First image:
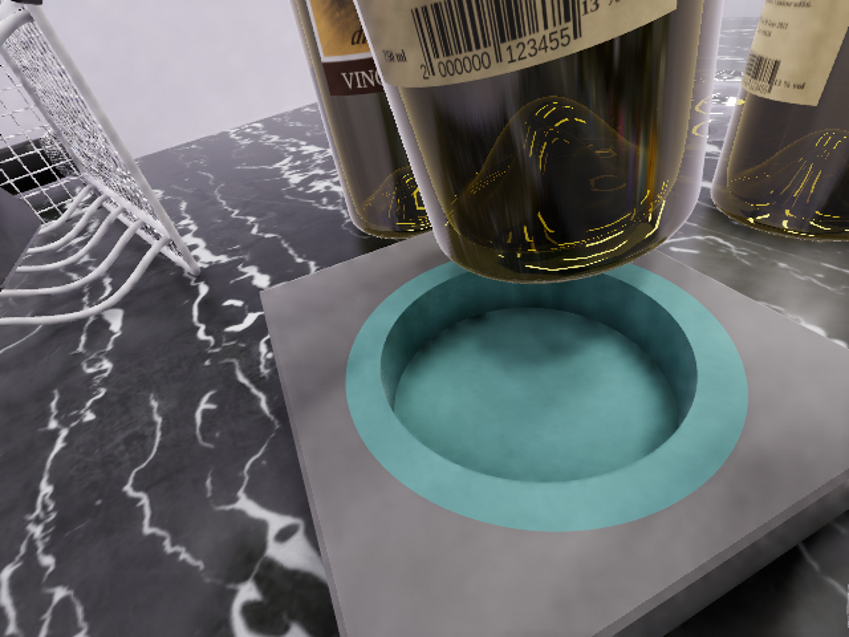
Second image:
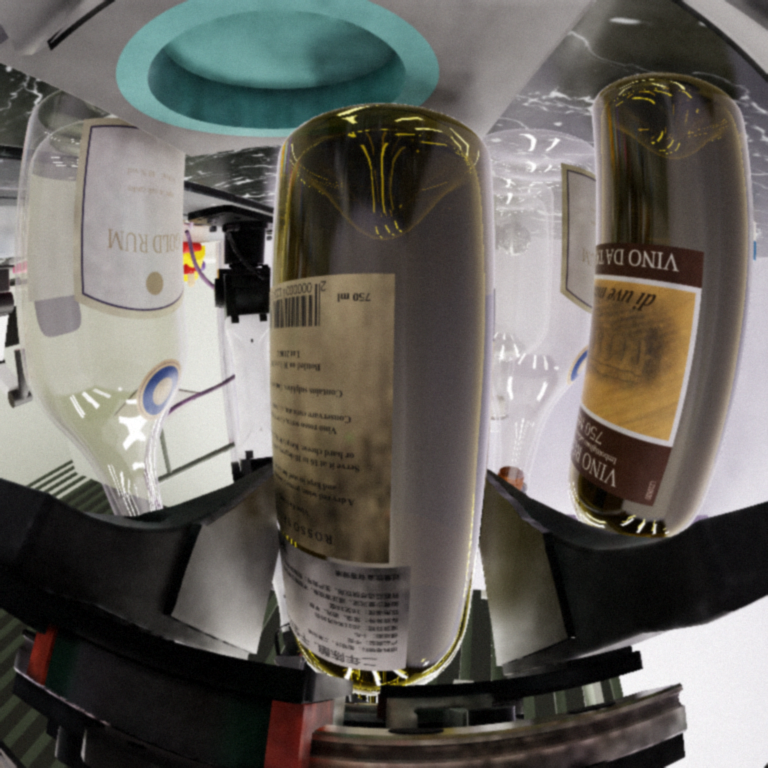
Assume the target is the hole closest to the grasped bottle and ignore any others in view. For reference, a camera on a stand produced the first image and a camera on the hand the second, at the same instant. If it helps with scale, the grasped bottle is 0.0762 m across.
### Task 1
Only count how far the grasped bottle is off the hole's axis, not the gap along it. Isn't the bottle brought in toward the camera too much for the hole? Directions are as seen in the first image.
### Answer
No
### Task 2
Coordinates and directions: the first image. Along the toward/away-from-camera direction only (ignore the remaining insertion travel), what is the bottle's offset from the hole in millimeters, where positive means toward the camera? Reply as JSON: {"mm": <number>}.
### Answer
{"mm": -46}
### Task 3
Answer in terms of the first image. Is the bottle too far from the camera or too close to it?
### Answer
Too far from the camera, by 46 mm.
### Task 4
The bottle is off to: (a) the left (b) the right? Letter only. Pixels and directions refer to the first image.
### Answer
b
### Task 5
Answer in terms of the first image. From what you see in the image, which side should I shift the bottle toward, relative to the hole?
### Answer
The left
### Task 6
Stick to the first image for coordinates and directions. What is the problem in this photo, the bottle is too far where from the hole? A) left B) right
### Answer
B
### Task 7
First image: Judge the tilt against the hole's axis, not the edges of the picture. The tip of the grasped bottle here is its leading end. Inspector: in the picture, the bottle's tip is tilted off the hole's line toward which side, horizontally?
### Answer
Right
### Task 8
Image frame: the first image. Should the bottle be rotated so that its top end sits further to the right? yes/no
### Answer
yes
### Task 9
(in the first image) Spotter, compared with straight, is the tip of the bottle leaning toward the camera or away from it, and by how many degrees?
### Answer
Away from the camera, 6°
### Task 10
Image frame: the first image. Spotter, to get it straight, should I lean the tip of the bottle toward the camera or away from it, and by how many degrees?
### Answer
Toward the camera, 6°
